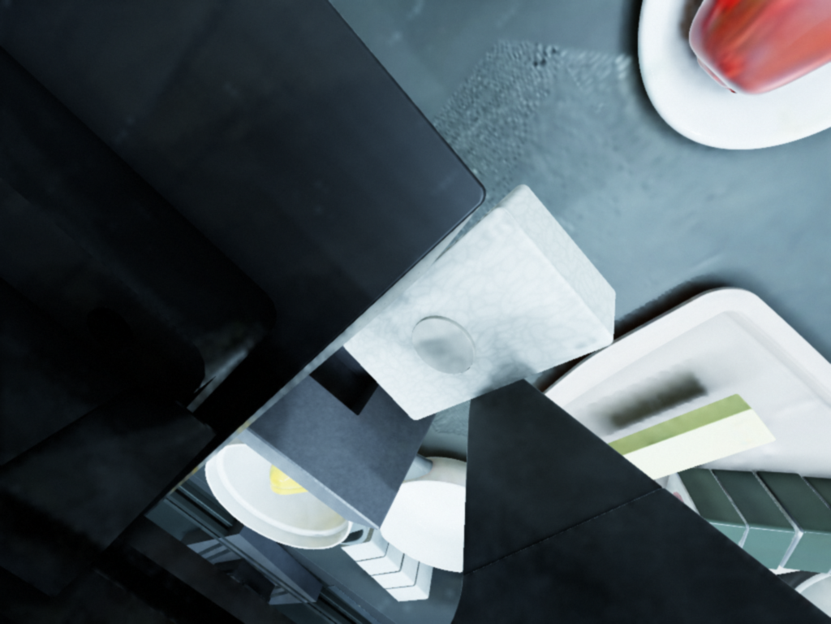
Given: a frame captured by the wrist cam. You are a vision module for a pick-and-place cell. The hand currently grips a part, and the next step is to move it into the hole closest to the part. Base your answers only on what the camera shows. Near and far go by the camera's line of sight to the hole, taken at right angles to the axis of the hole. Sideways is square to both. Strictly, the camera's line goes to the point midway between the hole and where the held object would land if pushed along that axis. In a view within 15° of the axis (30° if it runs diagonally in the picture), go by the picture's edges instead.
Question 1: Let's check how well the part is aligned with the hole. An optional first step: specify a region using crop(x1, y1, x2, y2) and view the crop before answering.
crop(230, 160, 620, 550)
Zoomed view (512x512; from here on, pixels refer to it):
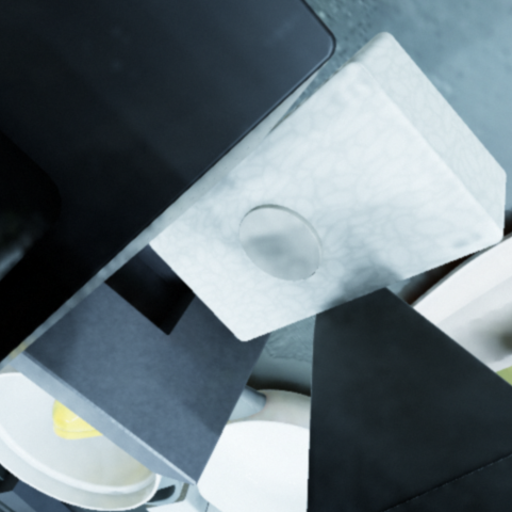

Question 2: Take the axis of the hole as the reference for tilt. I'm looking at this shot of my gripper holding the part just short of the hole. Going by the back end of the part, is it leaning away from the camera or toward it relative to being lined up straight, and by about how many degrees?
Away from the camera, 6°

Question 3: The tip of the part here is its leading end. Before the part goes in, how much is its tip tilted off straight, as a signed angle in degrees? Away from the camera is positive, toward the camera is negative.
-6°

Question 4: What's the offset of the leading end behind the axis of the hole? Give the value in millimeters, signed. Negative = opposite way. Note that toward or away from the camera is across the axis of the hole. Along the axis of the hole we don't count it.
3.4

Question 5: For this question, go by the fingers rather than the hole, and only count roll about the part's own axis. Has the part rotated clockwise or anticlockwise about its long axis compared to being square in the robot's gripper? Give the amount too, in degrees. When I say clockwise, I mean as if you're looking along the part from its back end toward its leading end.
Clockwise, 5°

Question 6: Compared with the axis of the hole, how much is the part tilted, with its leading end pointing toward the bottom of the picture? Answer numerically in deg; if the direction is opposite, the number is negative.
3

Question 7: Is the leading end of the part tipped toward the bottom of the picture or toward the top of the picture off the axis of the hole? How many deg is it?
Down, 3°

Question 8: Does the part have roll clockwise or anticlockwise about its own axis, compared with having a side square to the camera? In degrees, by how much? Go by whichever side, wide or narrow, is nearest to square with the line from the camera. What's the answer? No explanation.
Anticlockwise, 15°

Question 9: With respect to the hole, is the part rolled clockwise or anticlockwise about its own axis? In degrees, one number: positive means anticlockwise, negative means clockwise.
-7

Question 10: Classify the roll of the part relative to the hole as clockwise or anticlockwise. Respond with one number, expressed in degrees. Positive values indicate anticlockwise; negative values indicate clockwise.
-7

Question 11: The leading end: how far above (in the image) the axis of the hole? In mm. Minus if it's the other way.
-9.0

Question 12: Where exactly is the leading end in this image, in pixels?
(214, 269)

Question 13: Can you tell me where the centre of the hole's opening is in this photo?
(144, 273)

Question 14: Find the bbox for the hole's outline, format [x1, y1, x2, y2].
[77, 214, 202, 336]

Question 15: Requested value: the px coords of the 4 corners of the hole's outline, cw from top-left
(121, 214), (202, 285), (168, 336), (77, 260)

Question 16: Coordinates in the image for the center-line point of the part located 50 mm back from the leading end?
(349, 183)

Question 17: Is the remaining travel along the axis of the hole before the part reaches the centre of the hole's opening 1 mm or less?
No

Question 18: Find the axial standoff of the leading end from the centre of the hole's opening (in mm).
33.4 mm

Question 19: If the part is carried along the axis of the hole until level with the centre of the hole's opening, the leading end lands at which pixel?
(165, 293)

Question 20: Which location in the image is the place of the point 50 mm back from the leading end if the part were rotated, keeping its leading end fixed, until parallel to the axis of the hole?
(344, 204)

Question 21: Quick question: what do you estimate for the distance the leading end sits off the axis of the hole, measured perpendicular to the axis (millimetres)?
9.6 mm
